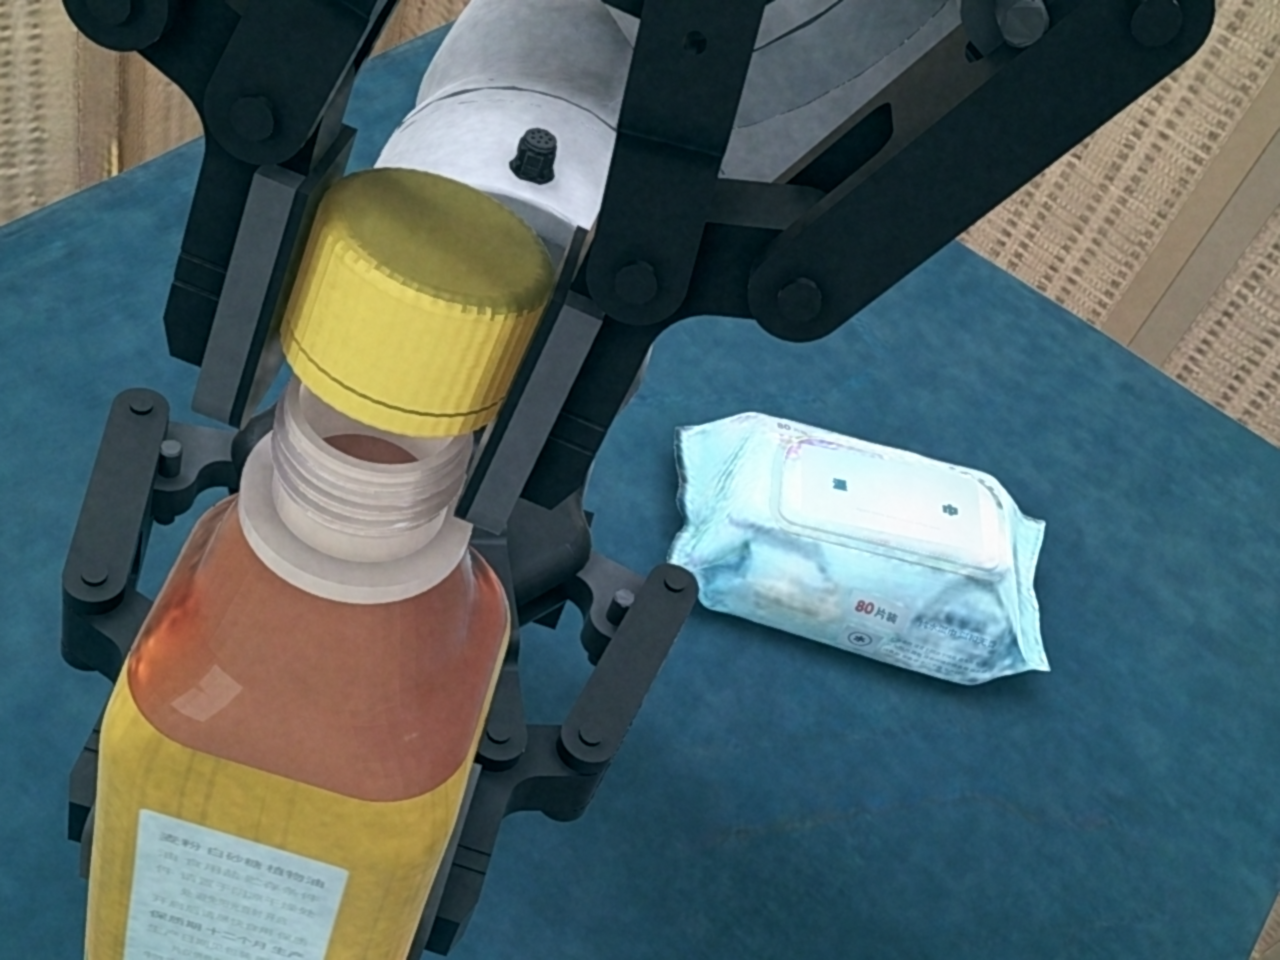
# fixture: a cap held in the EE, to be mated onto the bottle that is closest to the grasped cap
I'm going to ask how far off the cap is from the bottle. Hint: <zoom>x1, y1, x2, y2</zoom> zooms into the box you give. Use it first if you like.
<zoom>170, 180, 600, 610</zoom>
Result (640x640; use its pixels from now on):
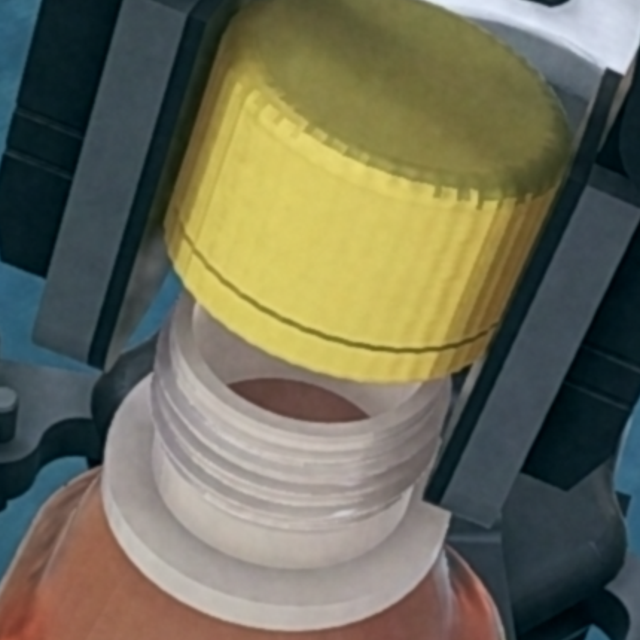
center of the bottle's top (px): [314, 333]
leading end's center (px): [334, 271]
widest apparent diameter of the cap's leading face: 353 px
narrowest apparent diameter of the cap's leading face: 199 px
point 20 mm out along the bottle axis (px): [350, 170]
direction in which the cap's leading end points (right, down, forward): [-0.38, 0.72, 0.58]
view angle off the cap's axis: 55°
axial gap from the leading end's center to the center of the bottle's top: 6.4 mm
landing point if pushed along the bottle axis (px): [323, 321]
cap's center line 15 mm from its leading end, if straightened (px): [362, 146]
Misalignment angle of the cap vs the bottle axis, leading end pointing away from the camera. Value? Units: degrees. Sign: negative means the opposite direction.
-8
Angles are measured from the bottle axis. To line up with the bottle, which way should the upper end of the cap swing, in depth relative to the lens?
Toward the lens
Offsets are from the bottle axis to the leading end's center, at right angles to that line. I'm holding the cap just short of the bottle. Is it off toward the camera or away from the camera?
It's off away from the camera.
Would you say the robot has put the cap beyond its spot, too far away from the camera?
Yes
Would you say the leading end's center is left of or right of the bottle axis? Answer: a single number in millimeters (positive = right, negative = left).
0.6
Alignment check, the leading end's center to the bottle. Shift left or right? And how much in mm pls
0.6 mm left
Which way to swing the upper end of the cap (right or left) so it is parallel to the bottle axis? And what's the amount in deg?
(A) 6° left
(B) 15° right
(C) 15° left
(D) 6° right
A
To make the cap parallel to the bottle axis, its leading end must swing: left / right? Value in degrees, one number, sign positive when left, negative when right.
-6
